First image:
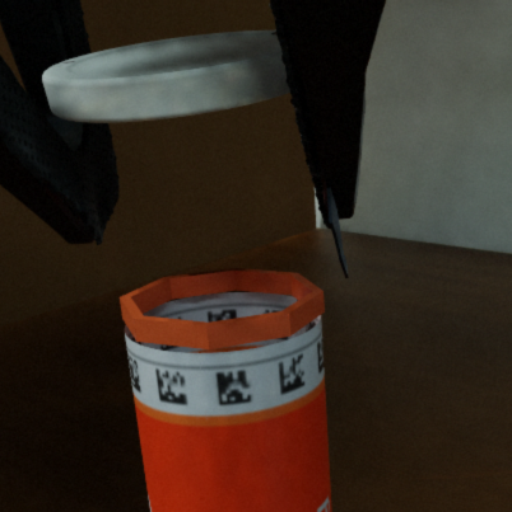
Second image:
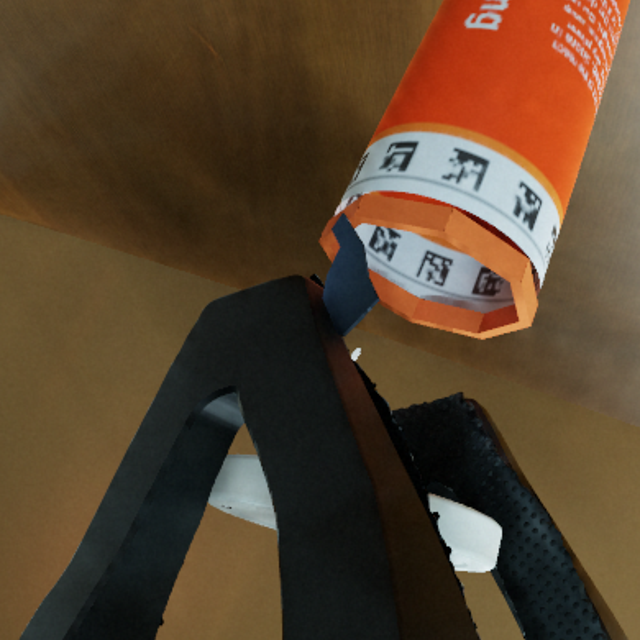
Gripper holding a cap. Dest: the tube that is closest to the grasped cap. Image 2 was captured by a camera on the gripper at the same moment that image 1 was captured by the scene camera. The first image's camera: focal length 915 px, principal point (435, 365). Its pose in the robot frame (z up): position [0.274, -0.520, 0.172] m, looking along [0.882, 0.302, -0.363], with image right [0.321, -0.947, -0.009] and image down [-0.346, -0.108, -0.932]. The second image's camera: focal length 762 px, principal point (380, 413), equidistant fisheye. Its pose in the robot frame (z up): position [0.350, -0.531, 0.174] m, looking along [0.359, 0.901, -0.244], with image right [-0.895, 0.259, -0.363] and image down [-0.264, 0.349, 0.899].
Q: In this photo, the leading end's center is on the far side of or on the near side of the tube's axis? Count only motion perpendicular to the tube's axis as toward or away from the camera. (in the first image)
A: near side

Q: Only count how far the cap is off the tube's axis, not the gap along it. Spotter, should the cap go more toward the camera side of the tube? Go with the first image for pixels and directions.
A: No

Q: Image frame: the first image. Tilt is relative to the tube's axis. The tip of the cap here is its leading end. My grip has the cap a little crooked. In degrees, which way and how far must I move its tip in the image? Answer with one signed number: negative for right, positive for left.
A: 6°

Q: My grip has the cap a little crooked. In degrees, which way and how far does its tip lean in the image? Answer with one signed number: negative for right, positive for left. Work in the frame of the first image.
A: -6°

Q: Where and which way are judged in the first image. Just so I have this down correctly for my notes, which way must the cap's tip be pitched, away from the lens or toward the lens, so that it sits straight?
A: Toward

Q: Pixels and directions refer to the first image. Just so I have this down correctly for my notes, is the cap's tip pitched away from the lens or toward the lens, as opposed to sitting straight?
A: Away
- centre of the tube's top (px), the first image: (222, 294)
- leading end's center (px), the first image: (188, 91)
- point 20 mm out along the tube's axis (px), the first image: (208, 152)
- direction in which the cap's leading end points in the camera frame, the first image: [0.10, 0.88, 0.46]
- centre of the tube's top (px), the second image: (424, 282)
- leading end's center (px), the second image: (357, 497)
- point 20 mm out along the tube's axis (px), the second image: (365, 427)
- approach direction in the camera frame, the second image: [0.36, -0.90, 0.24]
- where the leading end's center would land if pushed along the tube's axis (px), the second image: (440, 289)
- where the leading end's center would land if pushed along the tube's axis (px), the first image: (209, 297)

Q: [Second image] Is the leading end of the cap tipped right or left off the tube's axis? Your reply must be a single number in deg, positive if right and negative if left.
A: -8

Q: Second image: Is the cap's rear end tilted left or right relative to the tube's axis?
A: right
